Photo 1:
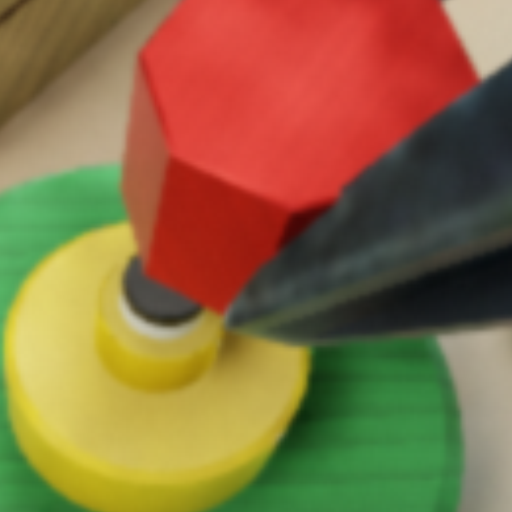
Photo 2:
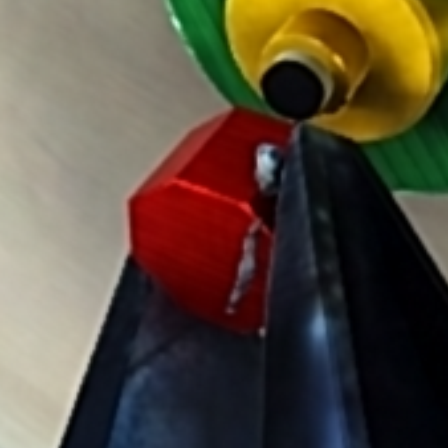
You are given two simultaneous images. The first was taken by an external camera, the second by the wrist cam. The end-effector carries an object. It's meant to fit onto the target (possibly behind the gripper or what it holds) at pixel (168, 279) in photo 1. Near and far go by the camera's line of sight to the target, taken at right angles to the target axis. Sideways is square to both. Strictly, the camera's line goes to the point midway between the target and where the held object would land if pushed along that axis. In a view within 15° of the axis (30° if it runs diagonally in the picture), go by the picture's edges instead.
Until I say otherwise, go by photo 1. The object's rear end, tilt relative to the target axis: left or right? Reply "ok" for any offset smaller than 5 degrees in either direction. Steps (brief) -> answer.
Leading end at (257, 210)
10 mm back along its center line: (290, 120)
If it were straight, that would be at (288, 120)
The difference has a component of 1.4 px right
At about 15.19 px/mm, that's 1.4 / 15.19 = 0.1 mm
Its rear end leans asin(0.1 / 10) = 1° that way, so its leading end points left
Final answer: ok
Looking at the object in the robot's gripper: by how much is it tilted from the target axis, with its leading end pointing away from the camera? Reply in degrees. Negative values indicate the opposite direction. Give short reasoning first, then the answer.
Leading end at (257, 210)
10 mm back along its center line: (290, 120)
If it were straight, that would be at (288, 120)
The difference has a component of 0.6 px toward the camera
At about 11.62 px/mm, that's 0.6 / 11.62 = 0.1 mm
Its rear end leans asin(0.1 / 10) = 1° that way, so its leading end points away from the camera
Final answer: +1
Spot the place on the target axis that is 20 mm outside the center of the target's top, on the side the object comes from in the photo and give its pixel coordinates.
(205, 121)
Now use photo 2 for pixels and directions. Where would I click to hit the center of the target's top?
(289, 94)
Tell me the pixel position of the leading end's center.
(270, 181)
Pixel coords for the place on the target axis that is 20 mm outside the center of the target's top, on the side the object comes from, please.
(209, 192)
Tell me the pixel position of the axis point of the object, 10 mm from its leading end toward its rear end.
(229, 234)
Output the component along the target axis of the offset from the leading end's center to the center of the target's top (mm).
10.3
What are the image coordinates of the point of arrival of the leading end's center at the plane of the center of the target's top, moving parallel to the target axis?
(307, 132)
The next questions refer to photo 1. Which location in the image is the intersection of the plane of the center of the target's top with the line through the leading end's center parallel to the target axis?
(233, 281)
